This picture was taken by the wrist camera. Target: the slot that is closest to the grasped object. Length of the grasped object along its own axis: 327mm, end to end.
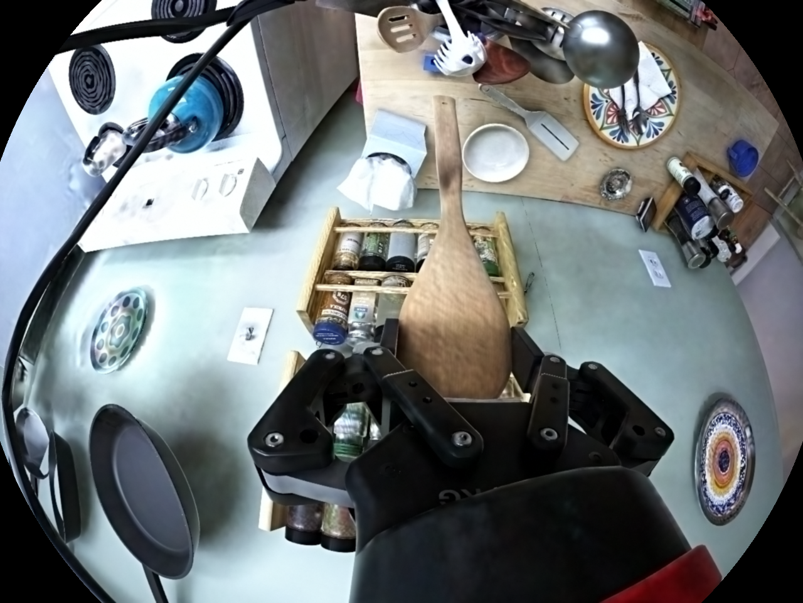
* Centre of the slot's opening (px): (439, 62)
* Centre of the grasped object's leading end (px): (443, 98)
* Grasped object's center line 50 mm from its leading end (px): (445, 117)
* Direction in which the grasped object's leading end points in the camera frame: [0.07, -0.90, 0.43]
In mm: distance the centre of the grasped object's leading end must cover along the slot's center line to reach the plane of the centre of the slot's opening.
Unclear from nearly end-on: about 187 to 247 mm. A look from the side would help.
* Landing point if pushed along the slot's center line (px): (437, 63)
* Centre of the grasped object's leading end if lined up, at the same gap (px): (446, 96)
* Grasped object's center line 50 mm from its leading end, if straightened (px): (445, 112)
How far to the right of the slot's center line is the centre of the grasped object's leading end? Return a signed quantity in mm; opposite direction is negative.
-3.5
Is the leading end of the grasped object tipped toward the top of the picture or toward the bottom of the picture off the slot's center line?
Up
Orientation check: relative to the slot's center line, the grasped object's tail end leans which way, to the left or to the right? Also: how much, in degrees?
Left, 0.1 degrees
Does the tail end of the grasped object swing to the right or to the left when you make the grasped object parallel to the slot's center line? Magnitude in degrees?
Right, 0.1 degrees
